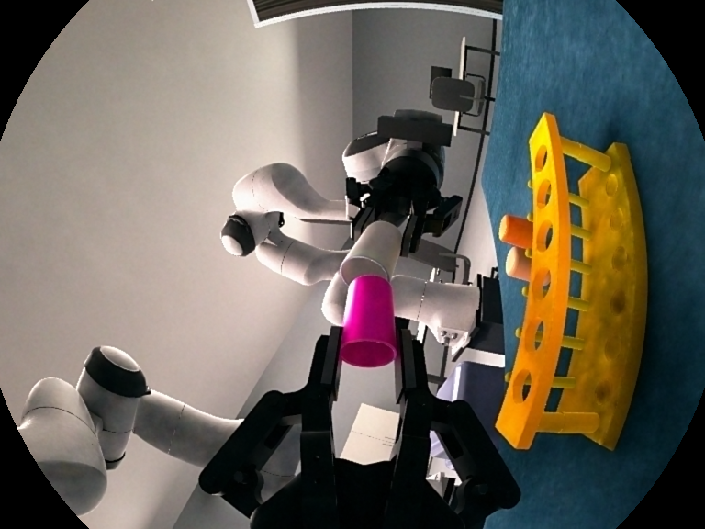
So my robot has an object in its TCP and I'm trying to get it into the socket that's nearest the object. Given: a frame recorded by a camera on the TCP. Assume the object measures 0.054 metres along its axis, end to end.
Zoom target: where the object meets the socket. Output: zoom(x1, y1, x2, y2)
zoom(290, 200, 470, 380)
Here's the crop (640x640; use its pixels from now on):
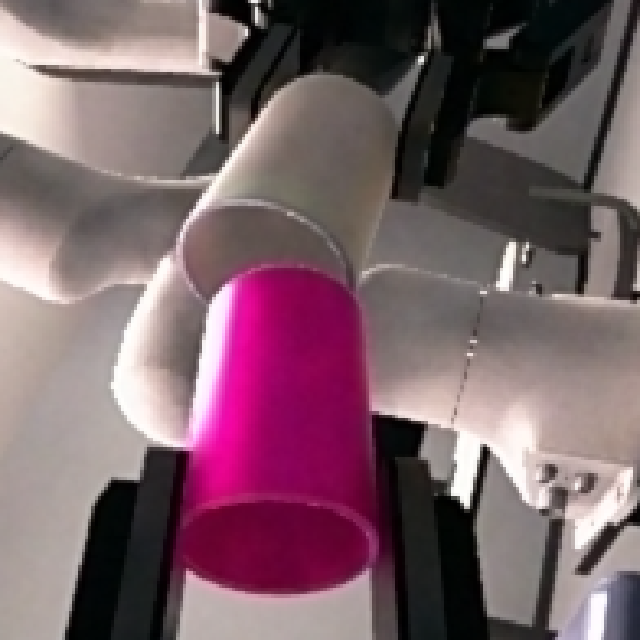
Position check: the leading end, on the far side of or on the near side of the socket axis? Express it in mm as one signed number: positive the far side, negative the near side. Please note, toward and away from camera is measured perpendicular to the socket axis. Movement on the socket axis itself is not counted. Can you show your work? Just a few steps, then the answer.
Leading end at [286, 310], socket at [264, 273]
Gap along the axis ≈ 3.8 mm
Pushed straight in, it lands at [292, 297]
Its miss has a component of 11.0 px to the far side
Scale that way ≈ 3.58 px/mm
Offset = 11.0 / 3.58 = 3.1 mm
Final answer: 3.1
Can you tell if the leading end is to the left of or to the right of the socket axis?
Right
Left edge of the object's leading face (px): [218, 294]
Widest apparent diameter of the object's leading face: 141 px
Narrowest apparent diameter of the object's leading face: 98 px
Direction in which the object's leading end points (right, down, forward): [0.07, -0.65, 0.75]
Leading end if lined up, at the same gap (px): [258, 286]
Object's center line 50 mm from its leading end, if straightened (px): [195, 523]
